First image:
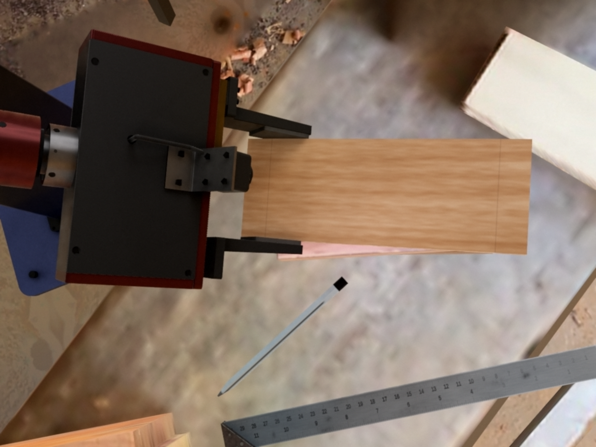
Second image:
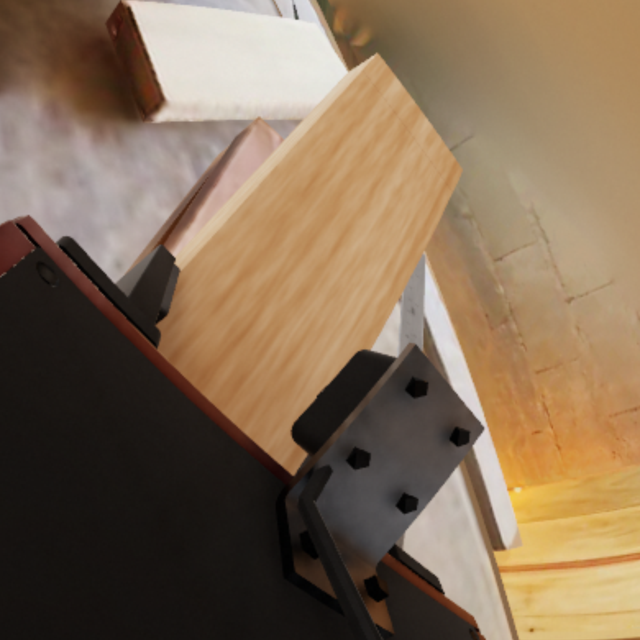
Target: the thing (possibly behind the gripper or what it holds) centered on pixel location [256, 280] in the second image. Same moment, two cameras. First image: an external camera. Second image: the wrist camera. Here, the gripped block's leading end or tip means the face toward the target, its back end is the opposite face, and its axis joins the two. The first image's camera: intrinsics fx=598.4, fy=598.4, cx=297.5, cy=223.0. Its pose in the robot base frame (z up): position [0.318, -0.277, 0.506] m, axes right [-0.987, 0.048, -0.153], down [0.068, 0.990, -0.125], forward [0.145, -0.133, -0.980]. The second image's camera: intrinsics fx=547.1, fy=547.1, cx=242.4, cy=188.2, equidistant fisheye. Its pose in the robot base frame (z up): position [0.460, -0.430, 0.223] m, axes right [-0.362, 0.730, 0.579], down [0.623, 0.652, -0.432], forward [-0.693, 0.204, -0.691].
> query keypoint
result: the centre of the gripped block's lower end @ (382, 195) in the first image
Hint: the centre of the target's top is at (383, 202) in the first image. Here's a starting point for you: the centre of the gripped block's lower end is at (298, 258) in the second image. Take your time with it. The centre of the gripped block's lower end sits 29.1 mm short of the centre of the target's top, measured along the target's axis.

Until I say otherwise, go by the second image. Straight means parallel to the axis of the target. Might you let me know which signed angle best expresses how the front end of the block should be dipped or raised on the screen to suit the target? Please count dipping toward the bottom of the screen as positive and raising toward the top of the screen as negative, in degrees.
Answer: +7°

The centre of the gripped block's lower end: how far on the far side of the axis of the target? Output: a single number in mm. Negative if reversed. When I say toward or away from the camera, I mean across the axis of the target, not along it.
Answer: -1.0

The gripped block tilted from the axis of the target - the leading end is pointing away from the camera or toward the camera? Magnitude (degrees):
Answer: away, 8 deg

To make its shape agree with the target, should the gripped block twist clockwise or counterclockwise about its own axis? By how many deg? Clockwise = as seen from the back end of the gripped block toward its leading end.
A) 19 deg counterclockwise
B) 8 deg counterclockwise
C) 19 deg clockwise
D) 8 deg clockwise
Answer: B

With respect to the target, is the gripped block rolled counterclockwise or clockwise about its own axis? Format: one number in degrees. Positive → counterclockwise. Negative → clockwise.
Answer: -8
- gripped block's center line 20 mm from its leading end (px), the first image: (376, 192)
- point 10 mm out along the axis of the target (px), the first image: (383, 200)
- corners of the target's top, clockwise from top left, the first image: (272, 162), (494, 143), (504, 246), (276, 260)
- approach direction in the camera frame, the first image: [0.15, 0.12, 0.98]
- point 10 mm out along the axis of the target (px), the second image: (270, 273)
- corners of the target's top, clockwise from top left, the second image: (258, 115), (359, 210), (252, 501), (82, 392)
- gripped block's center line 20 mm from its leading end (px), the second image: (331, 247)
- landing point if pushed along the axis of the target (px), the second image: (255, 281)
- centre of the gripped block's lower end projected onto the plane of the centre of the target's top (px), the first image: (382, 201)
